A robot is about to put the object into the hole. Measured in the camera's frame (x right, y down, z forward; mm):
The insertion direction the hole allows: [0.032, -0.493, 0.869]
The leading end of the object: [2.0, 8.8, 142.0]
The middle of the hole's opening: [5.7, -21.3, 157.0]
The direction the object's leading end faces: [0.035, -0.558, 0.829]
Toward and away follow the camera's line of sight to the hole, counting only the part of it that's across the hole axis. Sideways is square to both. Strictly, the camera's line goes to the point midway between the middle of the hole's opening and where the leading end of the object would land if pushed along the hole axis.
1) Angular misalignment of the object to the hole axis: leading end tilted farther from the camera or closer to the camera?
closer

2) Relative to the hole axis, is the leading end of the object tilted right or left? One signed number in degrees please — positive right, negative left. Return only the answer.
0

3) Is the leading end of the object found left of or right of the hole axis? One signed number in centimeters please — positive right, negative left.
-0.3

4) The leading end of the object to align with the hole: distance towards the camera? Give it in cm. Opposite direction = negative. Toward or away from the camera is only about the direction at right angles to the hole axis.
+1.9
